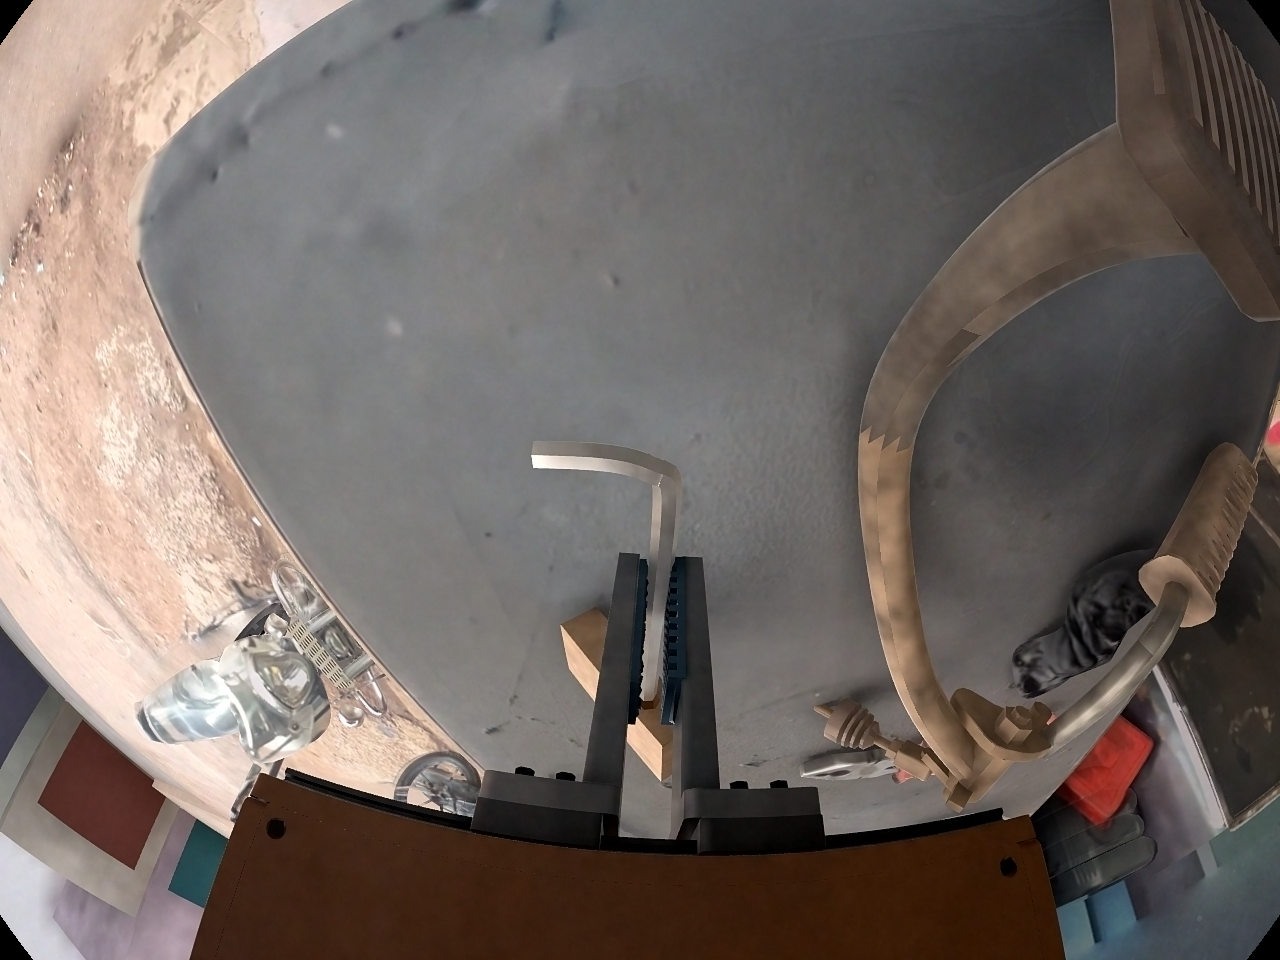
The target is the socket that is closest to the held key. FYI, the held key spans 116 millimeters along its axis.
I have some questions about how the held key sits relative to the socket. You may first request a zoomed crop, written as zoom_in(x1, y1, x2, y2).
zoom_in(610, 640, 710, 740)
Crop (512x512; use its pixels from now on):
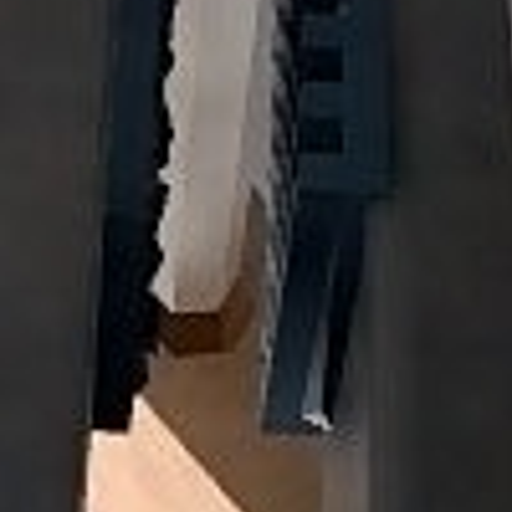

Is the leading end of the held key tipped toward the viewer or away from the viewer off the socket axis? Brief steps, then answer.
Leading end at (191, 275)
30 mm back along its center line: (210, 66)
If it were straight, that would be at (187, 39)
The difference has a component of 27.1 px toward the viewer
At about 11.67 px/mm, that's 27.1 / 11.67 = 2.3 mm
Its back end leans asin(2.3 / 30) = 4° that way, so its leading end points away from the viewer
Final answer: away

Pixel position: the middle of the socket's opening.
(198, 311)

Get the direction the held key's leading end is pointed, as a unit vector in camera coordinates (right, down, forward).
[-0.03, 0.78, 0.63]

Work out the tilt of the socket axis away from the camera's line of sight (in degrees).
32°

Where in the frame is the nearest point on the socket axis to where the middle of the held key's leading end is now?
(198, 272)

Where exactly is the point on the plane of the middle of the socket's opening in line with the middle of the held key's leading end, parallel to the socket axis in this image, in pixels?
(192, 314)
